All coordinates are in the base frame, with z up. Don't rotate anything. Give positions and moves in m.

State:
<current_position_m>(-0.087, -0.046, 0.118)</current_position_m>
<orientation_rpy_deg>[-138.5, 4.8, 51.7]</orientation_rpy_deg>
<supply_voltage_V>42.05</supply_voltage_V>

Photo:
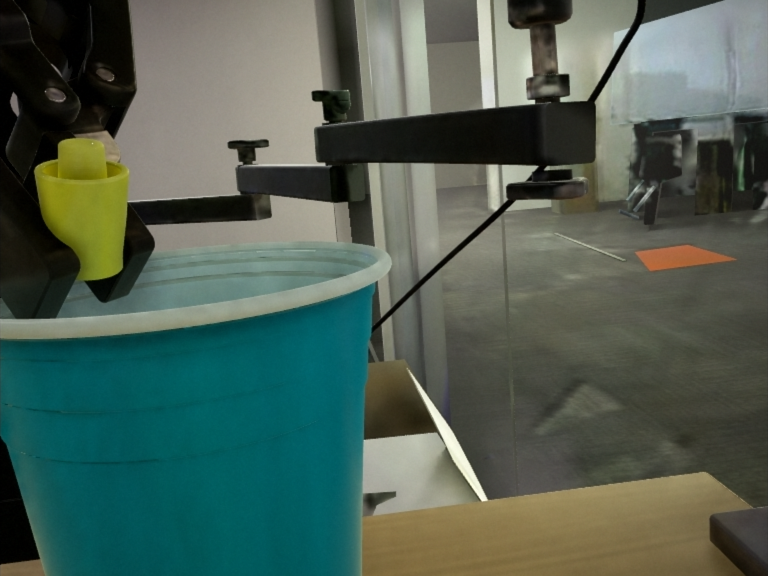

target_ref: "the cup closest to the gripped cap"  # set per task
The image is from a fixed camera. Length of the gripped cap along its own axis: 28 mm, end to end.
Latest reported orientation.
[-138.5, 4.8, 51.7]
